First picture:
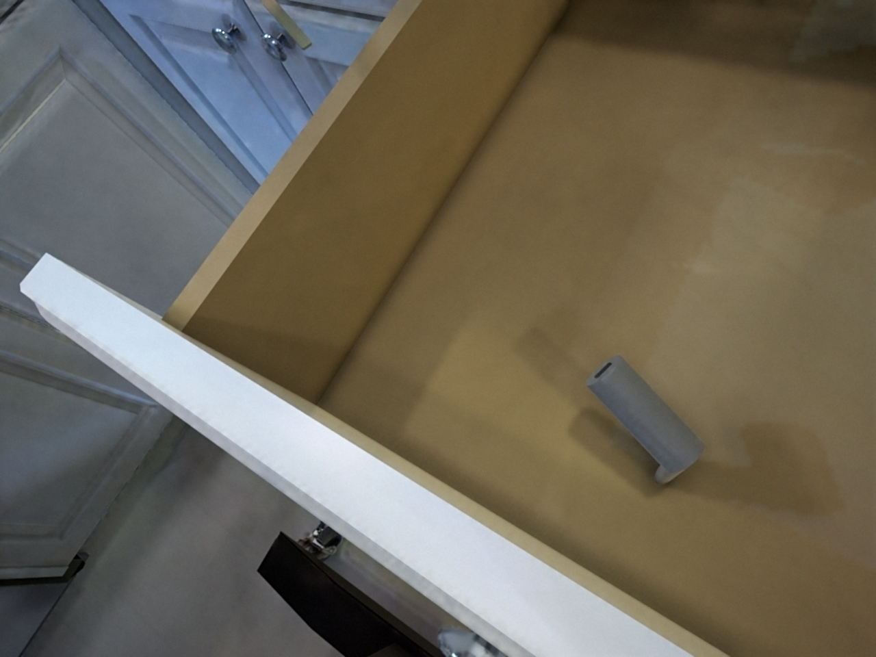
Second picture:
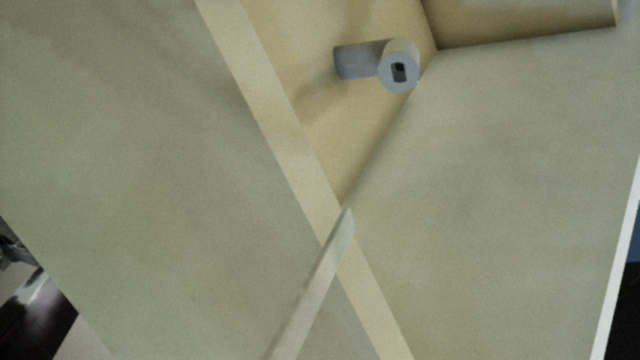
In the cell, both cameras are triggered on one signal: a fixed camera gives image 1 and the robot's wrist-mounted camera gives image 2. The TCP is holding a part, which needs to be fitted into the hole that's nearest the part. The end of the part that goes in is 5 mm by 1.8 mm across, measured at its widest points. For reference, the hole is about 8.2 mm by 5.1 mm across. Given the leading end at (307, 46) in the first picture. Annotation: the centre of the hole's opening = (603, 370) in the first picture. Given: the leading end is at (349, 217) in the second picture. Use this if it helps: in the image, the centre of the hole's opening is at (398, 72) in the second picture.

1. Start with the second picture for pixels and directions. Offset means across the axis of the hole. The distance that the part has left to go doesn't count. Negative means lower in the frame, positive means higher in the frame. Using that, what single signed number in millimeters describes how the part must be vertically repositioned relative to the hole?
-3 mm

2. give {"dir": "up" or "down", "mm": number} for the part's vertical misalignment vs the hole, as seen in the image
{"dir": "up", "mm": 3}

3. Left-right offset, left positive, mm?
5 mm

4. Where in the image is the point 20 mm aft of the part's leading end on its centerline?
(326, 257)

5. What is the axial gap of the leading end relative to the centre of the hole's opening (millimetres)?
164 mm

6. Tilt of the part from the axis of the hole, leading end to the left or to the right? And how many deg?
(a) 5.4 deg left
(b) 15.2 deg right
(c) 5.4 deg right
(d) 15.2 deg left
c

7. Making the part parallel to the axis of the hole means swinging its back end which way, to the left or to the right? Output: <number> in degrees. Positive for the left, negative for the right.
-5.4

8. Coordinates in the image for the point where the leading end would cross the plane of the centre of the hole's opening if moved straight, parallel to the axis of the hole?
(387, 64)

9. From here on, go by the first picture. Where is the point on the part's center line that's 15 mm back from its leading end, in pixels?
(284, 19)

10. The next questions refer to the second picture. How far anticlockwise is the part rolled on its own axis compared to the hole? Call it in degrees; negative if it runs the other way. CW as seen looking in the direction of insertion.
1.1

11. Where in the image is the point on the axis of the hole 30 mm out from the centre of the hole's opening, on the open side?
(396, 88)

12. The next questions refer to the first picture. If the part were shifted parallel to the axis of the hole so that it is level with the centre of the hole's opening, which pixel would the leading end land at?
(606, 362)

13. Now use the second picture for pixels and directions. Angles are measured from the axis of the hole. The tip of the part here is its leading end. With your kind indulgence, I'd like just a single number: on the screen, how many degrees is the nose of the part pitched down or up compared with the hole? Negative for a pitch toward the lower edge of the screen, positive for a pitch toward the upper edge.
-2.7°

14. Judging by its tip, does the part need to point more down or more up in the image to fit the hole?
up

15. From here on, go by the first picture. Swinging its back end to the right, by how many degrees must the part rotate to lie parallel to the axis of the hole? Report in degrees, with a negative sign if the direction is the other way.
-2.4
